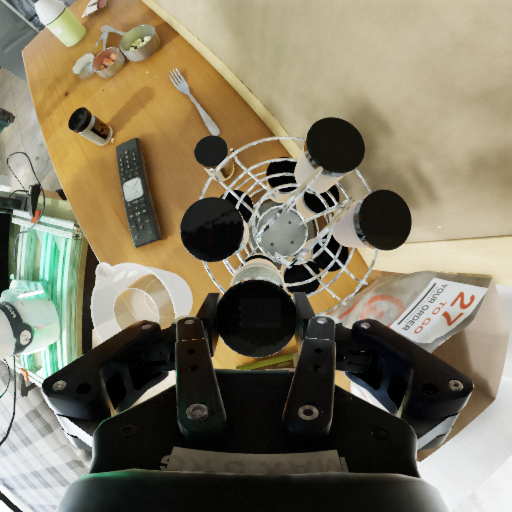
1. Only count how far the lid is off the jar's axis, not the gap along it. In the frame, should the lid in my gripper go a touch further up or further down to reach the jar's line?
up
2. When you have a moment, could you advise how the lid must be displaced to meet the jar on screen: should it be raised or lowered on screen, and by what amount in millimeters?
Raised, 6.4 mm
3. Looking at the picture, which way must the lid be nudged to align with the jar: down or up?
Up
